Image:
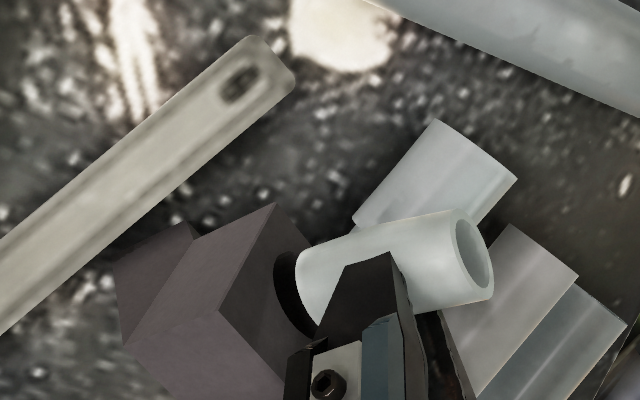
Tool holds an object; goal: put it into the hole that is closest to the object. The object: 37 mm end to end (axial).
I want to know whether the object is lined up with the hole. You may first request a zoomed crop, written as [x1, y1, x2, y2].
[220, 60, 560, 400]
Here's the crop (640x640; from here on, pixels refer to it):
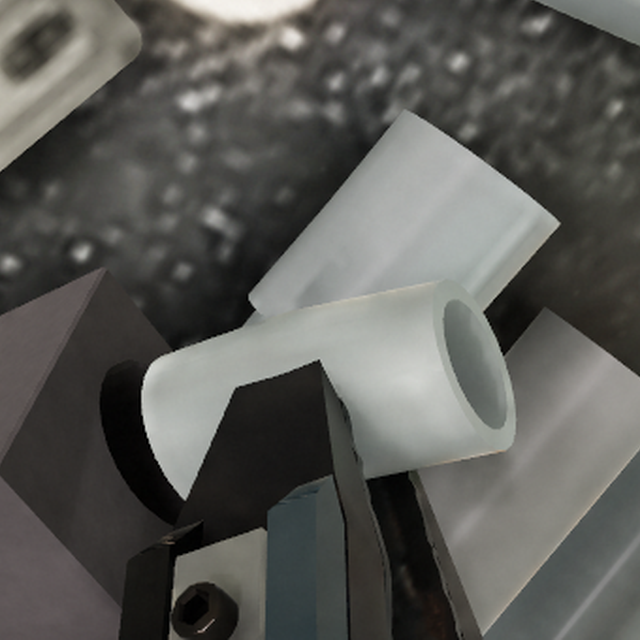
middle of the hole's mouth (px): (161, 445)
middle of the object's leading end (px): (195, 436)
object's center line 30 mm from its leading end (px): (418, 378)
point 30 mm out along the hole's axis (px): (367, 369)
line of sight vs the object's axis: 54.7°
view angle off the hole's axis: 54.2°
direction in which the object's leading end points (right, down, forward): [-0.79, 0.28, 0.55]
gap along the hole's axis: 6.6 mm
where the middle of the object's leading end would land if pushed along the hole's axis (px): (153, 451)
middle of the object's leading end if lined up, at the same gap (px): (202, 429)
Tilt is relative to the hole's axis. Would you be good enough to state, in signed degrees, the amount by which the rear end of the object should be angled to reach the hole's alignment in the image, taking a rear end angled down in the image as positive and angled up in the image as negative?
-4.5°
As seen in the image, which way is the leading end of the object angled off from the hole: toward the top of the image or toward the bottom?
top
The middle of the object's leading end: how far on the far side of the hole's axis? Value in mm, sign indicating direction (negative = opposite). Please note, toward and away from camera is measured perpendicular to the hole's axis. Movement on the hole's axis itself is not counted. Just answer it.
-1.8
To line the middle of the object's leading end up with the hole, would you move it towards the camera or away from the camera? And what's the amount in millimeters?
away, 1.8 mm
